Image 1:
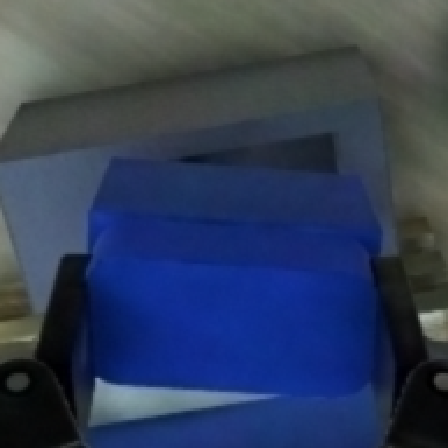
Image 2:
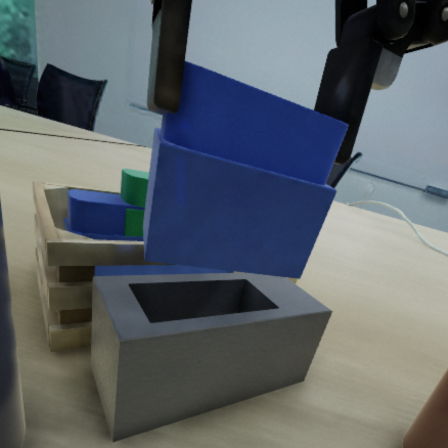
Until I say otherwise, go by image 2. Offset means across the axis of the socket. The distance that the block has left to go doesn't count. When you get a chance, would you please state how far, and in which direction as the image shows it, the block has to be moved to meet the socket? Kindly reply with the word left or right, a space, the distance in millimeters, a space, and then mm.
left 2 mm
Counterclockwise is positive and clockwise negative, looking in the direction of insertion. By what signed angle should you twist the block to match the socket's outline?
+15°
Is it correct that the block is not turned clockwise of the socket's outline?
No
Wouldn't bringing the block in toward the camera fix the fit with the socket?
No
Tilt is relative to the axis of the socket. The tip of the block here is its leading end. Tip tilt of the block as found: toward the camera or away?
As found, the tip is tilted 4° away from the camera.
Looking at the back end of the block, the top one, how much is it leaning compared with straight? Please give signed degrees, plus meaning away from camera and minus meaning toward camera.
-4°
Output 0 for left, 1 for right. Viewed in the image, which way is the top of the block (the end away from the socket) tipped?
1
